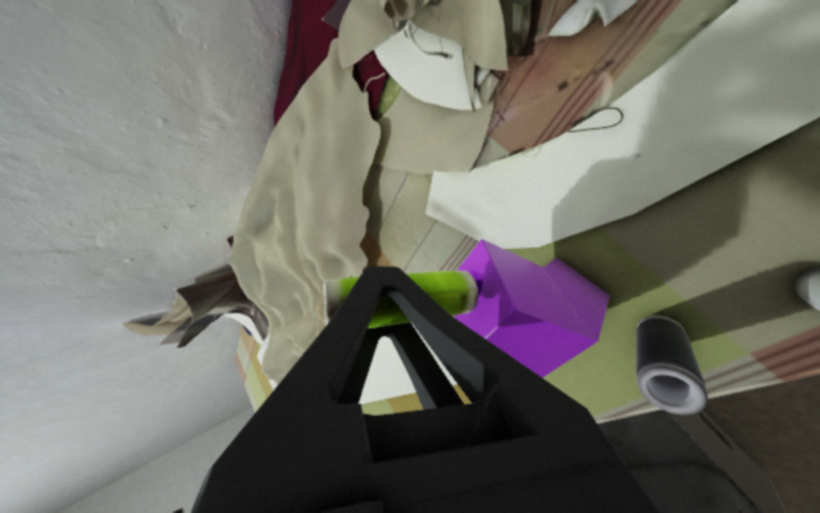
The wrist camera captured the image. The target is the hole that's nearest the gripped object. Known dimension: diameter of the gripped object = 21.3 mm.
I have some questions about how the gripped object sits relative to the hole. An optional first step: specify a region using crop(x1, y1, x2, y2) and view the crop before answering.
crop(300, 190, 570, 460)
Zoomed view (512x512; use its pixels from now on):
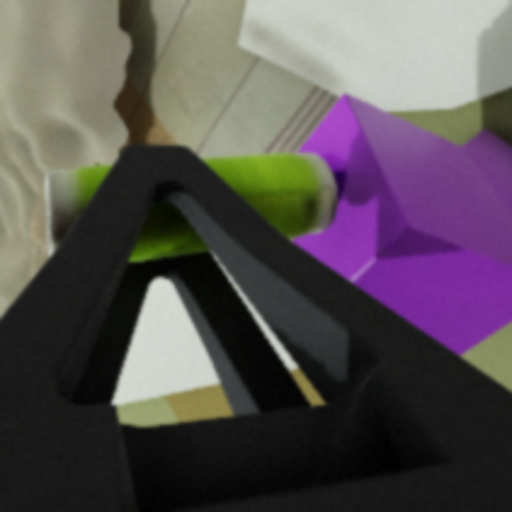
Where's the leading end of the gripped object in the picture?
[315, 192]
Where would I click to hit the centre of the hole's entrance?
[321, 187]
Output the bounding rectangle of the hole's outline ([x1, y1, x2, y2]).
[300, 152, 346, 223]
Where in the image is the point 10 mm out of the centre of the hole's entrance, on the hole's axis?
[293, 176]
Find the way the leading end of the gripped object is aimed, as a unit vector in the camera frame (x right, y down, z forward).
[0.93, -0.04, 0.37]
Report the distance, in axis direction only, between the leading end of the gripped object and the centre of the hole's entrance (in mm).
11
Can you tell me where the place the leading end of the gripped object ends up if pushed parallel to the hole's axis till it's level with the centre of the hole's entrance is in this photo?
[348, 204]
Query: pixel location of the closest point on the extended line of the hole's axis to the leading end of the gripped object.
[291, 175]
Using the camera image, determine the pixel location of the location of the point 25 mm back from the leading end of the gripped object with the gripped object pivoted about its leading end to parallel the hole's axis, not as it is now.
[230, 159]
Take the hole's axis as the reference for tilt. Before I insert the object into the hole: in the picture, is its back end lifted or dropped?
Dropped
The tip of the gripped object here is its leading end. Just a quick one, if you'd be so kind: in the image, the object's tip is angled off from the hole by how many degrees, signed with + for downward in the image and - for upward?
-22.6°
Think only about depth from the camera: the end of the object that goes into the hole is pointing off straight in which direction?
Away from the camera
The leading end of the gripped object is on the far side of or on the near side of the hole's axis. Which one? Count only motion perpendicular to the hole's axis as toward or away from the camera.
Near side
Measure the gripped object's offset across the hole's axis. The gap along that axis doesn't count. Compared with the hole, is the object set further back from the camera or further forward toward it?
Further forward
